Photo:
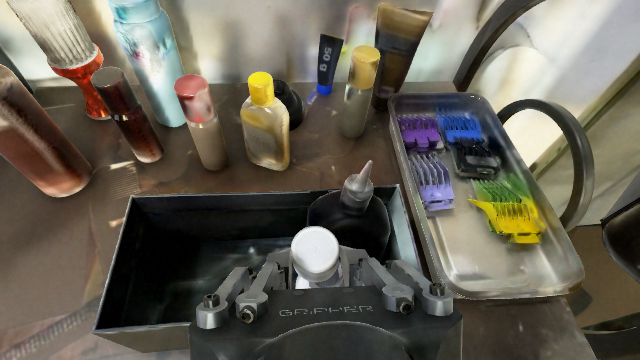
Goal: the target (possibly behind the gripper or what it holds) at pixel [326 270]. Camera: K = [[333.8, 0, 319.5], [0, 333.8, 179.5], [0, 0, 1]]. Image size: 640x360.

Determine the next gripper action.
Shift the held cap 9.2 mm right. Then guide it straight on.

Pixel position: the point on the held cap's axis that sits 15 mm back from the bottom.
(315, 251)

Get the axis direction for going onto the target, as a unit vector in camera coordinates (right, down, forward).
[-0.06, 0.56, 0.82]

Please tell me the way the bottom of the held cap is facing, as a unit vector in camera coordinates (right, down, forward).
[-0.04, 0.54, 0.84]

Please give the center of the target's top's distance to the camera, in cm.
25.2 cm

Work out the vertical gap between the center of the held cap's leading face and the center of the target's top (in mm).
17.1 mm

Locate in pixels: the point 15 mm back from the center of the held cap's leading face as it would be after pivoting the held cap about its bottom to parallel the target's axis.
(316, 250)

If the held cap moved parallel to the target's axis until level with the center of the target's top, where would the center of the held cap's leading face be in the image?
(314, 267)

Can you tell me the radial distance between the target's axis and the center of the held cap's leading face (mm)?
9.2 mm
